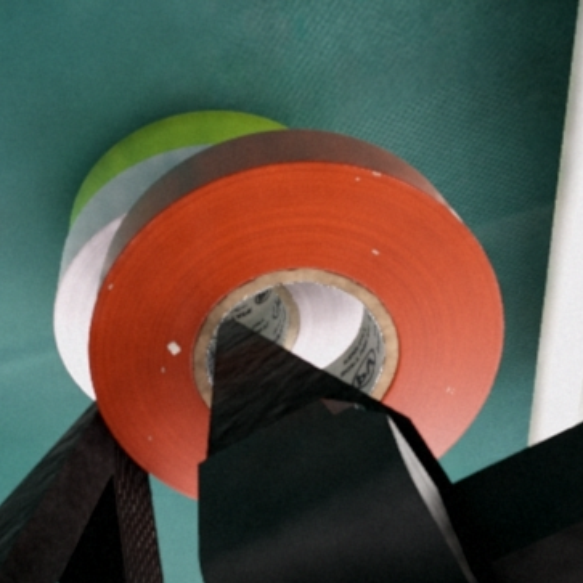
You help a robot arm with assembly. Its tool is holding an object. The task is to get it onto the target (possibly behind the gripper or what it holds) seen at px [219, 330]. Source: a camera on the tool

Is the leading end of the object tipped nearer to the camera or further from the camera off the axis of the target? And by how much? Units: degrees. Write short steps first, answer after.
Leading end at (284, 311)
10 mm back along its center line: (290, 336)
If it were straight, that would be at (291, 344)
The difference has a component of 7.1 px nearer to the camera
At about 3.84 px/mm, that's 7.1 / 3.84 = 1.8 mm
Its back end leans asin(1.8 / 10) = 10° that way, so its leading end points further from the camera
Answer: further, 10°
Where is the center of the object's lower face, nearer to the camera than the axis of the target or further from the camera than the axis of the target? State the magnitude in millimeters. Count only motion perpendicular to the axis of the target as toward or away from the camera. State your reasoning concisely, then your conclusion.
Leading end at (284, 311), target at (219, 330)
Gap along the axis ≈ 15.5 mm
Pushed straight on, it lands at (274, 265)
Its miss has a component of 55.1 px nearer to the camera
Scale that way ≈ 3.44 px/mm
Offset = 55.1 / 3.44 = 16.0 mm
Answer: nearer, 16.0 mm
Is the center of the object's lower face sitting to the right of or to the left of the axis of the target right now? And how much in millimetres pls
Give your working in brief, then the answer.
Leading end at (284, 311), target at (219, 330)
Gap along the axis ≈ 15.5 mm
Pushed straight on, it lands at (274, 265)
Its miss has a component of 64.1 px to the right
Scale that way ≈ 4.45 px/mm
Offset = 64.1 / 4.45 = 14.4 mm
Answer: right, 14.4 mm
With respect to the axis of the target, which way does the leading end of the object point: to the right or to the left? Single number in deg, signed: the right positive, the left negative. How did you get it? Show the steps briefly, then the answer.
Leading end at (284, 311)
10 mm back along its center line: (290, 336)
If it were straight, that would be at (291, 344)
The difference has a component of 0.4 px to the left
At about 5.23 px/mm, that's 0.4 / 5.23 = 0.1 mm
Its back end leans asin(0.1 / 10) = 1° that way, so its leading end points to the right
Answer: 1
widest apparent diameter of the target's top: 328 px
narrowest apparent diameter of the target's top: 249 px
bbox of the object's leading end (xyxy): [98, 128, 469, 456]
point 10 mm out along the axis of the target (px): (222, 359)
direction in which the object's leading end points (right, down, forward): [-0.03, -0.48, 0.87]
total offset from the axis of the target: 21.5 mm
